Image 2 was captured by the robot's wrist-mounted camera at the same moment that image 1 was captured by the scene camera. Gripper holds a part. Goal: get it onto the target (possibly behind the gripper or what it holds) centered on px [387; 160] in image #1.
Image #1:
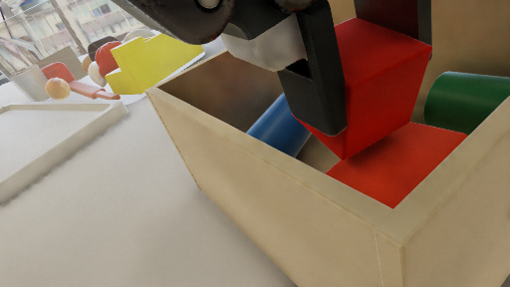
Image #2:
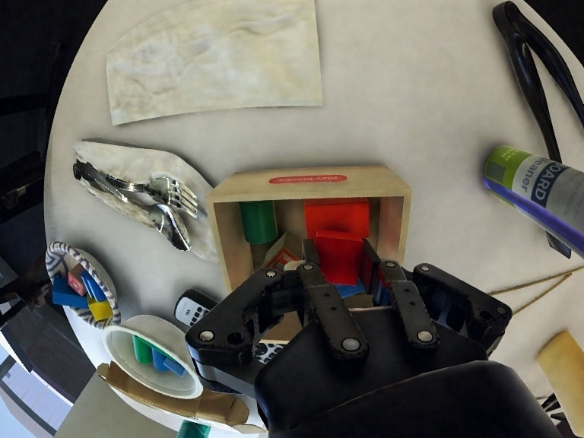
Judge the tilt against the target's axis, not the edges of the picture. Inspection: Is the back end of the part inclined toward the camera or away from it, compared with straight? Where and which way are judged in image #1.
The back end is inclined 11° toward the camera.
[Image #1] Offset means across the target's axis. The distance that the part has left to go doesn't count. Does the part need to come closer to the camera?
Yes.
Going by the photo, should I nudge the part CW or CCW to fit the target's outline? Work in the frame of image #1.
Nudge it 12° CCW.
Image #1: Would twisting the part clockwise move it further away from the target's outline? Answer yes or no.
Yes
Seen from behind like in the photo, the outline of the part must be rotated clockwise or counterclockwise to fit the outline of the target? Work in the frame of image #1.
counterclockwise
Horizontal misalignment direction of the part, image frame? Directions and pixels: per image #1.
left
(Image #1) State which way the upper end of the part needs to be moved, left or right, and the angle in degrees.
Left, 12 degrees
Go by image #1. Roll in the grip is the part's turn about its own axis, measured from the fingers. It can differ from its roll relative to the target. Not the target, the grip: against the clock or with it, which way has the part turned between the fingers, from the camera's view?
with
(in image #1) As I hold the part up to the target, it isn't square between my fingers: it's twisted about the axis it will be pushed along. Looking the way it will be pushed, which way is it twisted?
Clockwise
